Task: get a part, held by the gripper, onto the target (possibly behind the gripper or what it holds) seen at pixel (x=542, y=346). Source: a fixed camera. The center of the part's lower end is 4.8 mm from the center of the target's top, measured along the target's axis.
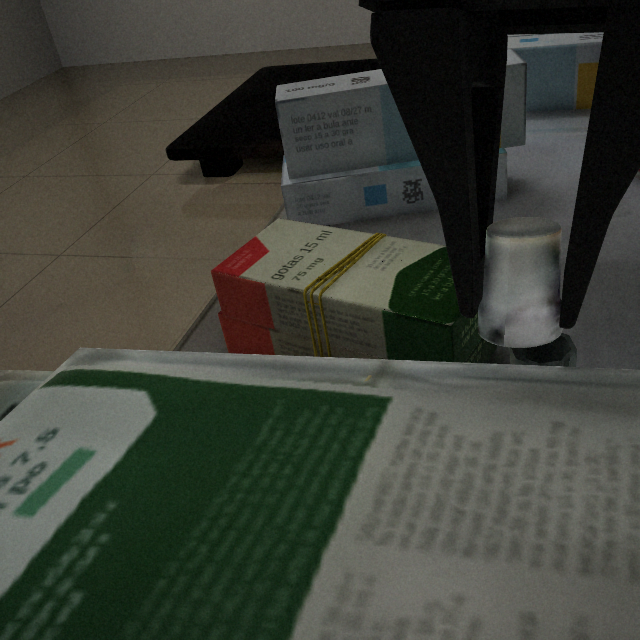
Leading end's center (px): x=519, y=331
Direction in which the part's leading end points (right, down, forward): [0.08, 0.90, 0.42]
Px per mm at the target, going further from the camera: 2.2
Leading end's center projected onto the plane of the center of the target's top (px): x=519, y=345
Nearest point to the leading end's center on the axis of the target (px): x=543, y=332

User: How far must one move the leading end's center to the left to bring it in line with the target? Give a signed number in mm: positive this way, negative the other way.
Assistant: -6.1

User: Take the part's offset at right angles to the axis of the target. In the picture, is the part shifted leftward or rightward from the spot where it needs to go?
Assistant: It's shifted leftward.

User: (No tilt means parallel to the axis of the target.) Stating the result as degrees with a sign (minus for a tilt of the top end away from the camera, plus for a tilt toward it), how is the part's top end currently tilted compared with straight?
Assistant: -10°

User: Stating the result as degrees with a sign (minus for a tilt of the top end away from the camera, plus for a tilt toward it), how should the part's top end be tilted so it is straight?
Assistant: +10°
